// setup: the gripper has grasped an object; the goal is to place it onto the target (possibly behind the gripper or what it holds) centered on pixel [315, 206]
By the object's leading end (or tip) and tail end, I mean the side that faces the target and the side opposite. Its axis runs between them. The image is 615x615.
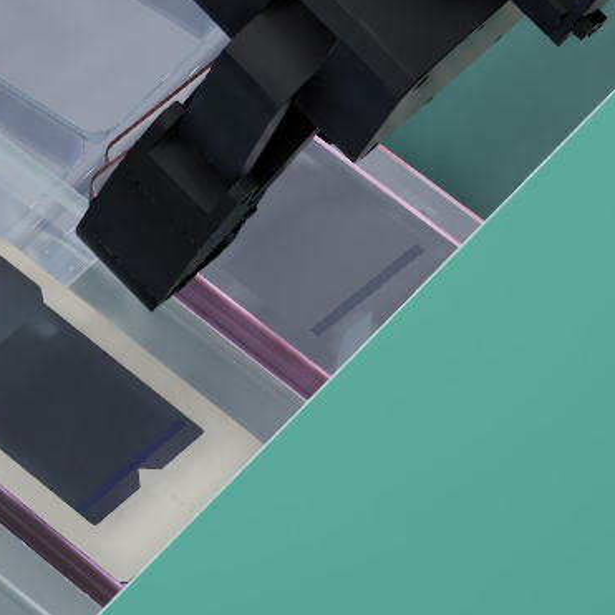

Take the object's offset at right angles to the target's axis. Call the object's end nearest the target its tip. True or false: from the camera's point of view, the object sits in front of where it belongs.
True

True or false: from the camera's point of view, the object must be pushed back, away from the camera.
True

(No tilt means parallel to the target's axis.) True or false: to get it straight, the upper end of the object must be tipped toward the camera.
True

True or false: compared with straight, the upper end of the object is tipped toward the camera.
False

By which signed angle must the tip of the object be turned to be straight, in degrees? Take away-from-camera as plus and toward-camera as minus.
+2°
